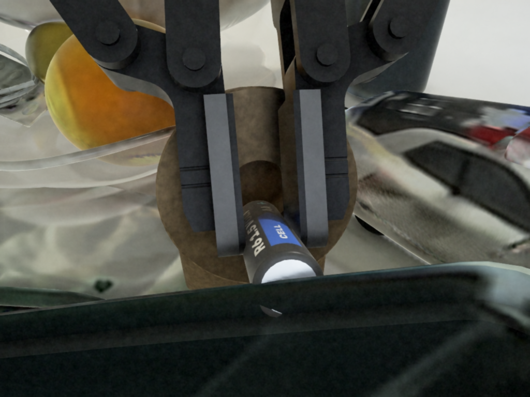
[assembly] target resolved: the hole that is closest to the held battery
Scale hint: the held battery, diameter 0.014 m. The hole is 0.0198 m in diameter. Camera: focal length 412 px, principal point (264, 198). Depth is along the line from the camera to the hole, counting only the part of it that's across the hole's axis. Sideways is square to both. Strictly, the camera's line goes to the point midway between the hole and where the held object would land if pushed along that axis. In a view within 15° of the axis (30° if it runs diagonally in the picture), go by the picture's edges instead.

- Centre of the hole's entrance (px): (259, 191)
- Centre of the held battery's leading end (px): (258, 221)
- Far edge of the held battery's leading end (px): (266, 241)
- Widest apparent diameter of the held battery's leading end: 46 px
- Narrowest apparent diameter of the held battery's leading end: 44 px
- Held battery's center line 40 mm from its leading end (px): (280, 269)
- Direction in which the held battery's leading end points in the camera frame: [-0.14, -0.19, 0.97]
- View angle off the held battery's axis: 16°
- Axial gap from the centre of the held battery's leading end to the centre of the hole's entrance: 5.5 mm
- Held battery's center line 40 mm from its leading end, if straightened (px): (279, 280)
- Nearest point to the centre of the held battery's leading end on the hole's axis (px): (262, 196)
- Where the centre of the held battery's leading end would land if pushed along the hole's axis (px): (256, 216)

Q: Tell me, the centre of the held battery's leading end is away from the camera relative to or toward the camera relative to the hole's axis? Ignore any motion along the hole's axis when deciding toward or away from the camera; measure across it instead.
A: Away

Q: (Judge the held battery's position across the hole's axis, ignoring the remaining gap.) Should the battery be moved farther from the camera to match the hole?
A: No

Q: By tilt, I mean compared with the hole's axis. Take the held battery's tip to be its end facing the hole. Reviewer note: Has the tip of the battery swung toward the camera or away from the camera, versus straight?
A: The tip has swung 3° away from the camera.

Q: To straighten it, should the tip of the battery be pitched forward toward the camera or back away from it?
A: The tip should be pitched forward toward the camera.

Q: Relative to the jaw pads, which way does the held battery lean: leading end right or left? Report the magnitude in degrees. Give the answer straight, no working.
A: 0°

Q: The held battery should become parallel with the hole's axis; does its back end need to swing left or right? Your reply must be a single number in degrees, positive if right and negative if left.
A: -2

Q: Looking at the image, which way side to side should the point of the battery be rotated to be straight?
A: Right

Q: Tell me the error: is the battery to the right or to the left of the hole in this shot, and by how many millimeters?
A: To the left, 4.1 millimeters

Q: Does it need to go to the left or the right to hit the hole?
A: right
